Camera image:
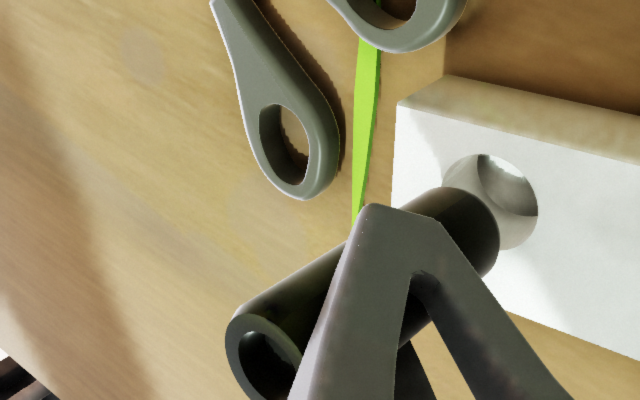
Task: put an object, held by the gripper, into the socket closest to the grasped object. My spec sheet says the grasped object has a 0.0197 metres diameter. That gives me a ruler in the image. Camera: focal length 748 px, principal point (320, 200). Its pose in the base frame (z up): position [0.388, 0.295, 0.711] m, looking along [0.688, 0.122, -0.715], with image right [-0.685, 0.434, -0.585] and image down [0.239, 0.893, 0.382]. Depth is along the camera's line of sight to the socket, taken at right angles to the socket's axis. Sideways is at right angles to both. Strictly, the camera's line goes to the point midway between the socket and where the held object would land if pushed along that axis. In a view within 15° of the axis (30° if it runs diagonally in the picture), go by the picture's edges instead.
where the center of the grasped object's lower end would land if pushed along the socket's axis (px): (482, 208)
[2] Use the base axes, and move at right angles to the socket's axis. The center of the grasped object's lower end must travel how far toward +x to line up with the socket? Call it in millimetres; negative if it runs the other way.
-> -1.5
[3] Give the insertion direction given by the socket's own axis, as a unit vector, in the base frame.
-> [0.00, 0.00, -1.00]
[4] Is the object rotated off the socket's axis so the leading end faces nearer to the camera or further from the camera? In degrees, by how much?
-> nearer, 1 degree
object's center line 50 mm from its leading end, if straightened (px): (304, 370)
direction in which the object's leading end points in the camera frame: [0.64, -0.34, 0.69]
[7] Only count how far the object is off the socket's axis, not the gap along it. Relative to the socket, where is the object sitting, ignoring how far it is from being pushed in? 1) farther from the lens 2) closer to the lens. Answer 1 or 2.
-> 1
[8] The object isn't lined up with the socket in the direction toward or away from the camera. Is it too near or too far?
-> Too far
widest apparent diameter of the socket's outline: 106 px
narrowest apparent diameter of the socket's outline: 87 px
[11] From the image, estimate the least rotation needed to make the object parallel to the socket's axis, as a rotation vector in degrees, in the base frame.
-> [-3, -2, 0]
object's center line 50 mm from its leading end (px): (287, 354)
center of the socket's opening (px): (487, 203)
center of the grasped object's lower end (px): (458, 230)
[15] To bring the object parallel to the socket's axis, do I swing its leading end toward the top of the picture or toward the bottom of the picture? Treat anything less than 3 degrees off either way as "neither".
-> up
